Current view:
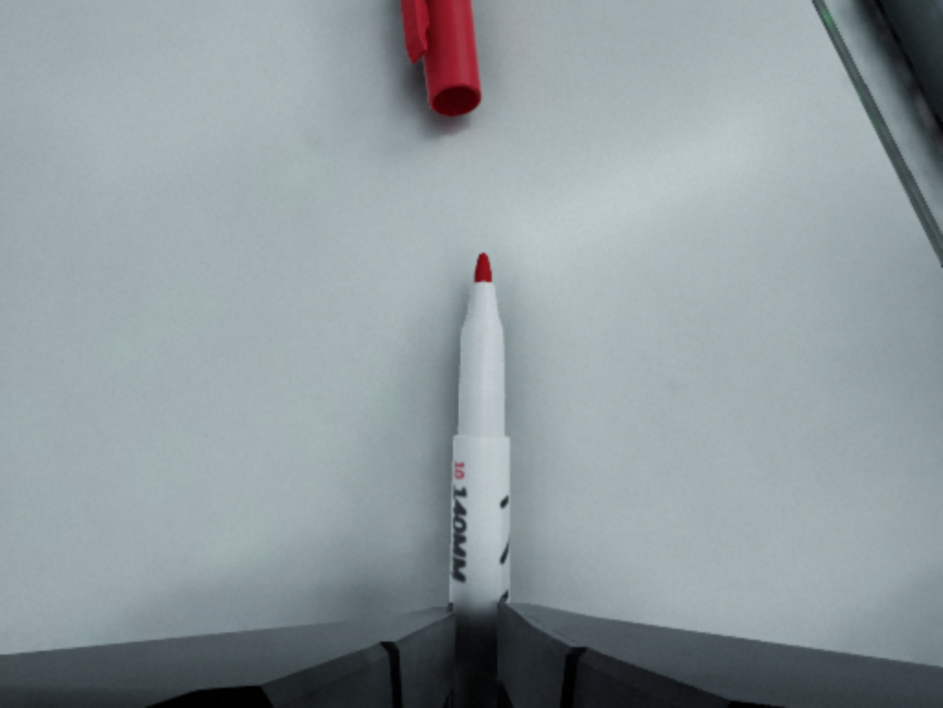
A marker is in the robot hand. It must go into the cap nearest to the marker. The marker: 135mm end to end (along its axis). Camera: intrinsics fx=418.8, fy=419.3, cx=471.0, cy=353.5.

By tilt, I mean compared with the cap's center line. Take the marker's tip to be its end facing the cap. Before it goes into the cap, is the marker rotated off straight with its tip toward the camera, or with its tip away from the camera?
It's rotated with its tip away from the camera.

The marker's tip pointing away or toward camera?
away

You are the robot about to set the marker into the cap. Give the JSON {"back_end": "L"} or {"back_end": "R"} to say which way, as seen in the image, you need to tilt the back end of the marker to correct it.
{"back_end": "R"}

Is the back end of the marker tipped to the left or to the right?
left

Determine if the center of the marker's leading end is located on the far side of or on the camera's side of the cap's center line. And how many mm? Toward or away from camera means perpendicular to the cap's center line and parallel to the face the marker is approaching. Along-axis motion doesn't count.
3 mm to the camera's side

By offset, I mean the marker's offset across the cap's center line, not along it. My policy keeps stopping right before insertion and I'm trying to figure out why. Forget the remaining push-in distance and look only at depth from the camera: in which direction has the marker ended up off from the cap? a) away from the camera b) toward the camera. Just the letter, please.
b

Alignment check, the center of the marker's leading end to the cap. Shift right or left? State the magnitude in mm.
2 mm left

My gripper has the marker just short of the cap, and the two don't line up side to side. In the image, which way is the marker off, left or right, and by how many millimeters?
Right, 2 mm

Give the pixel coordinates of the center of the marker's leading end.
(483, 253)

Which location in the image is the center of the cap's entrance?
(455, 101)

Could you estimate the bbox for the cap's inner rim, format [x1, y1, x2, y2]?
[433, 86, 478, 115]

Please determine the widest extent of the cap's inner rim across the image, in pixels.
46

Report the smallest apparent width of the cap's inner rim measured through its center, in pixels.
28

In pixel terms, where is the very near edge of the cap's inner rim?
(453, 86)

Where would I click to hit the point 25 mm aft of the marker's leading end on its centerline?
(482, 380)

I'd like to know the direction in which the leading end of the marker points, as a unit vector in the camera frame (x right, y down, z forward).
[0.01, -0.98, 0.18]

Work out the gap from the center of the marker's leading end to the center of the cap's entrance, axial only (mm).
32

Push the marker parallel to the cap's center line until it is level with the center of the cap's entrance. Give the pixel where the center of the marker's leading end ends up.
(462, 92)
